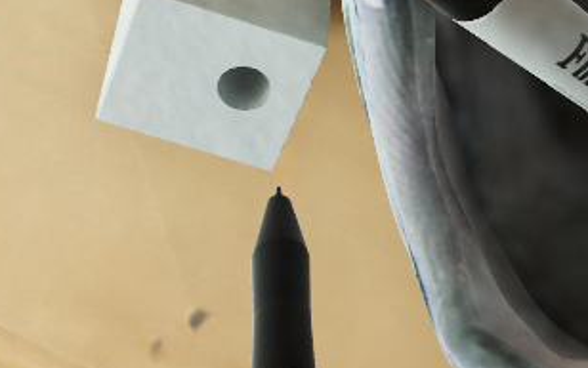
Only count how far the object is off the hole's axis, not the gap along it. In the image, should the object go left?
Yes
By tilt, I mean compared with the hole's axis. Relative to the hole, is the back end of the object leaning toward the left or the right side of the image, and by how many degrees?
Toward the right side, 4 degrees
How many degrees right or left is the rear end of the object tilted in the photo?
4° right.
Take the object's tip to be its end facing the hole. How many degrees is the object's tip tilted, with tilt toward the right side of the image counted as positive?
-4°
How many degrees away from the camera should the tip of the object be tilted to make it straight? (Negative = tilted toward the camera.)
-6°
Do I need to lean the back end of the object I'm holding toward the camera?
No.
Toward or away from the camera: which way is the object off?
Away from the camera
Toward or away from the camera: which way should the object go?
Toward the camera
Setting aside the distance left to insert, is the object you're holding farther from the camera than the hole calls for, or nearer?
Farther
